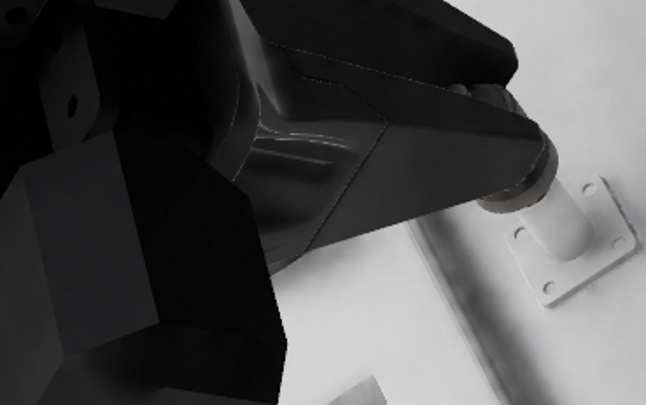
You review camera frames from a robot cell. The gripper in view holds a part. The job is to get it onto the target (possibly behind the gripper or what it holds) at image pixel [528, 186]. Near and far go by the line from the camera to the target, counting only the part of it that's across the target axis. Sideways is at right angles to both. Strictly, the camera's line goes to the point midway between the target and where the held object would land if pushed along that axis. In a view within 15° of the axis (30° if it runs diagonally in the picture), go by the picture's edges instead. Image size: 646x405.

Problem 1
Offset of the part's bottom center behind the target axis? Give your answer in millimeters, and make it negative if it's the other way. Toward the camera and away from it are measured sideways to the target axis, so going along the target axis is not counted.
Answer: 3
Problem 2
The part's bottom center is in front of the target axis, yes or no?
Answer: no
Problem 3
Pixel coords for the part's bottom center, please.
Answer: [515, 174]
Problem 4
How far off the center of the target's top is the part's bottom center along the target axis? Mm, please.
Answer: 1 mm
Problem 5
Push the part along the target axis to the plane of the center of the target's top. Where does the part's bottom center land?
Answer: [517, 177]
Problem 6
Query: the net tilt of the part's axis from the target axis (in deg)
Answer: 1°
